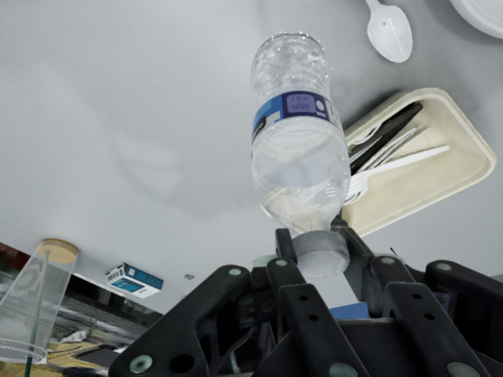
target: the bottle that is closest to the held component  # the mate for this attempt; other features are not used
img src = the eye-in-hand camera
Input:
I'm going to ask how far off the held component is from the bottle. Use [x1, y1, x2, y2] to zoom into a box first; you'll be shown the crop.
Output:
[260, 200, 360, 300]
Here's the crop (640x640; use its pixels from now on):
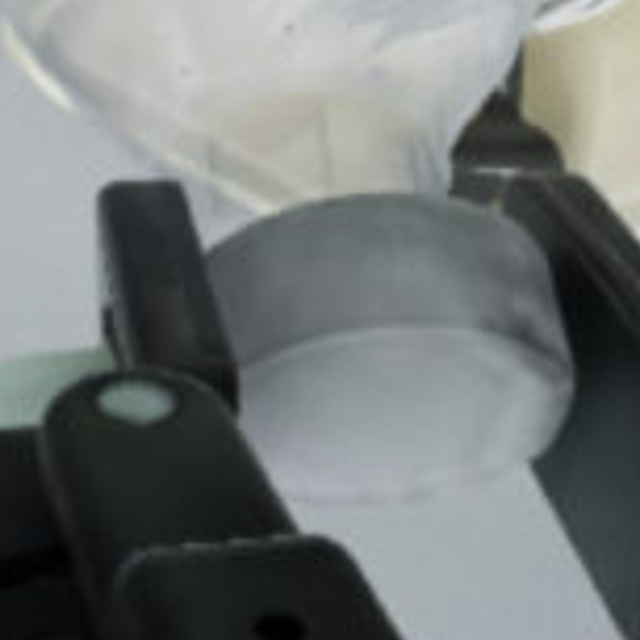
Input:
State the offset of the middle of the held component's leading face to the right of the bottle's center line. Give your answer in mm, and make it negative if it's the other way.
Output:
3.6
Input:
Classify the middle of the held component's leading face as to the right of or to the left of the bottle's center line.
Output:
right
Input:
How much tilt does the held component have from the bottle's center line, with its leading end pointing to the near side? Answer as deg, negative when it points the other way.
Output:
1
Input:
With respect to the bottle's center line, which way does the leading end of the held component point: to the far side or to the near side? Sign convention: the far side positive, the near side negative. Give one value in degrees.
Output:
-1
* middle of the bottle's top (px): (310, 274)
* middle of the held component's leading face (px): (358, 289)
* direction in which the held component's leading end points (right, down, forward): [-0.02, -0.75, 0.66]
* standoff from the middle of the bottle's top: 1.7 mm
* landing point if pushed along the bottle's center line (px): (355, 270)
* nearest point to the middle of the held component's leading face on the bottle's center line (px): (312, 293)
